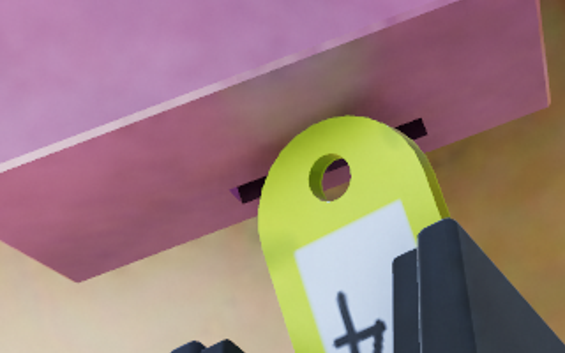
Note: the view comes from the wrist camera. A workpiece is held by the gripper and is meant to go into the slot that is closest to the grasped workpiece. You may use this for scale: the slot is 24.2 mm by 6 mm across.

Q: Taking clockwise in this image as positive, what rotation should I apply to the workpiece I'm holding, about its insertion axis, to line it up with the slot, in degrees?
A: +19°

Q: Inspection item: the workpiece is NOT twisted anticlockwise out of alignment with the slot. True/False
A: False

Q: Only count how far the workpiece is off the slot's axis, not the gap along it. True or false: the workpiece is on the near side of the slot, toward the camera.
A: True

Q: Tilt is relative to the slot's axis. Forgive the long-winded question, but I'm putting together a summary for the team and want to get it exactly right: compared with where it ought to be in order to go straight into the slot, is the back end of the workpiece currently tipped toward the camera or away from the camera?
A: Away

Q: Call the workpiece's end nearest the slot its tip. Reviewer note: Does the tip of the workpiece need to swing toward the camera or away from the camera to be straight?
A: The tip needs to swing 2° away from the camera.
